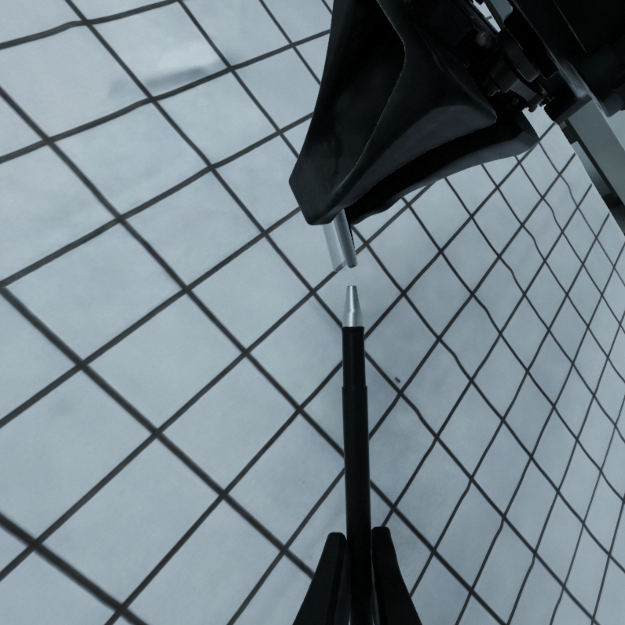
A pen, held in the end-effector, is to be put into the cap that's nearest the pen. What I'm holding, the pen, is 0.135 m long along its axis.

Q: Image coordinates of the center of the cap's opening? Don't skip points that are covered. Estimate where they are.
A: [346, 267]
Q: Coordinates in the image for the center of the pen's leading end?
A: [351, 285]
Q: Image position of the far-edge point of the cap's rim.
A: [346, 269]
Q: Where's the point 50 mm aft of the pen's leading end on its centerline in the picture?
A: [355, 423]
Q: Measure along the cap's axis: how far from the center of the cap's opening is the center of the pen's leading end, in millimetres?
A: 7.3 mm
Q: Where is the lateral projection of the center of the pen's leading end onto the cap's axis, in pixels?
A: [350, 286]
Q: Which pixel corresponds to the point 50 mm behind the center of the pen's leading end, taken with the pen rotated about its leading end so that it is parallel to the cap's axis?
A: [386, 418]
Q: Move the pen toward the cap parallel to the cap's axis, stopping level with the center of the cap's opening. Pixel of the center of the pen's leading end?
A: [346, 266]
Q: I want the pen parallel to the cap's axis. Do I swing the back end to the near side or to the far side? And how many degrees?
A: far side, 1 degree
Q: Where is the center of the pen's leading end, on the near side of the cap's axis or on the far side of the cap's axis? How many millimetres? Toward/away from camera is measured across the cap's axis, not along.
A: Hard to tell from this view: somewhere between 7.0 mm to the near side and 4.0 mm to the far side. I'd look again from closer, or from another side.
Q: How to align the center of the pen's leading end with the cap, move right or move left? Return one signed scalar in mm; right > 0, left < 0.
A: -0.3
